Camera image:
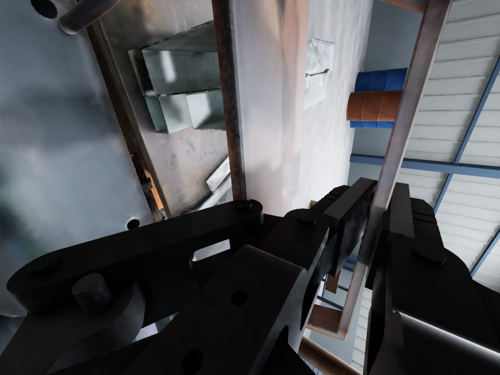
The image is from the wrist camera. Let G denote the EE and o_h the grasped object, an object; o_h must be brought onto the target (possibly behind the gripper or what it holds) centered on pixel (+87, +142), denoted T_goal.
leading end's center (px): [108, 152]
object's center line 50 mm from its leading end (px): [136, 159]
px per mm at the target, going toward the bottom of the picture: 1.1
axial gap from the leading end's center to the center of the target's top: 10.4 mm
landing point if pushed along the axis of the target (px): [104, 151]
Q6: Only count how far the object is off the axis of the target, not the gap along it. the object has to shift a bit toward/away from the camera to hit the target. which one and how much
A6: toward, 13.8 mm
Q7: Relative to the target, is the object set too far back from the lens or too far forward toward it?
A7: Too far back from the lens, 13.8 mm.
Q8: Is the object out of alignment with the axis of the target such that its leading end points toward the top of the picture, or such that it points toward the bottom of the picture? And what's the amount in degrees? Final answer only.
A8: up, 1°
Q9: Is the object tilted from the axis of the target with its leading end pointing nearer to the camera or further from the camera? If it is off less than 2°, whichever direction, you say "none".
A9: none
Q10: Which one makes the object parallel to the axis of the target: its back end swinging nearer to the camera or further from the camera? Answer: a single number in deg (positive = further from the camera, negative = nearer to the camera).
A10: 1
